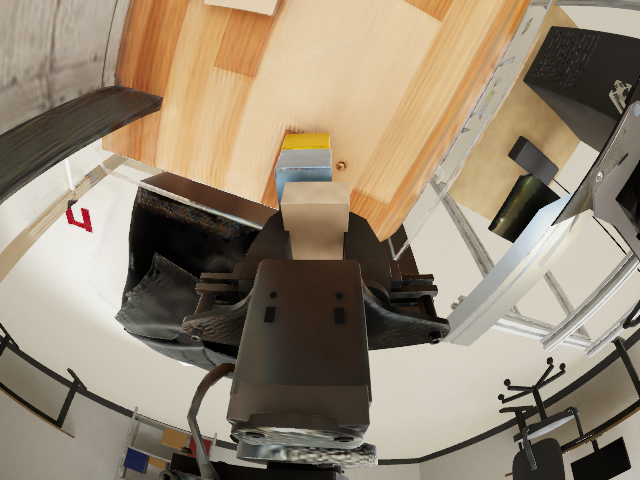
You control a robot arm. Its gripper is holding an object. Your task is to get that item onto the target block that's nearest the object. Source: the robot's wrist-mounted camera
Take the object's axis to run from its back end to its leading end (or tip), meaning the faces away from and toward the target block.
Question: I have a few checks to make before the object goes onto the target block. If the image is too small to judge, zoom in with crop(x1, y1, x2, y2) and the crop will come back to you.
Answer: crop(250, 80, 450, 280)
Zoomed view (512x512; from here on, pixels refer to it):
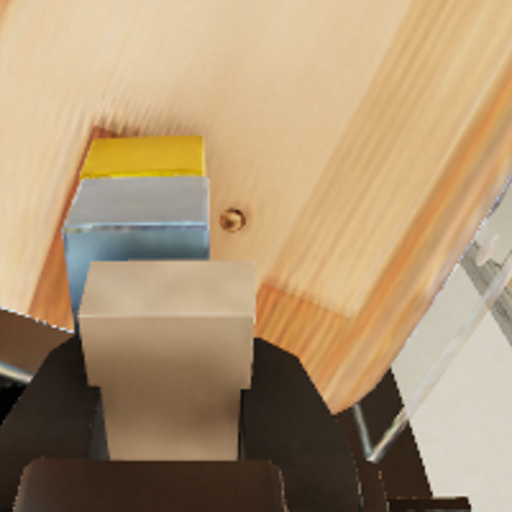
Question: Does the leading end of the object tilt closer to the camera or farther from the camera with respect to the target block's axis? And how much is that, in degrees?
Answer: Closer, 11°
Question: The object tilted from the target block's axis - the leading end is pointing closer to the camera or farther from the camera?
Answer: Closer
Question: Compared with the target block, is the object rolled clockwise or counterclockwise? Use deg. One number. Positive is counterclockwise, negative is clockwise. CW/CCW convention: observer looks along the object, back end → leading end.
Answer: -1
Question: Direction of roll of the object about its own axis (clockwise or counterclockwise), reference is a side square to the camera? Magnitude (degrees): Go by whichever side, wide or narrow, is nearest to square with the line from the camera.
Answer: Counterclockwise, 3°
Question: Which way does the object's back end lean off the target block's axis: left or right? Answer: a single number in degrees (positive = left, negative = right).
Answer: -1
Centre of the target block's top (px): (143, 355)
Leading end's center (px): (176, 377)
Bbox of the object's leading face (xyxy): [90, 259, 255, 466]
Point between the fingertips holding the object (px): (175, 382)
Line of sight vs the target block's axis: 34°
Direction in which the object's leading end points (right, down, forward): [0.03, -0.75, 0.66]
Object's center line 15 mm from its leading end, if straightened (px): (174, 423)
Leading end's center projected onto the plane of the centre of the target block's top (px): (177, 358)
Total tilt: 11°
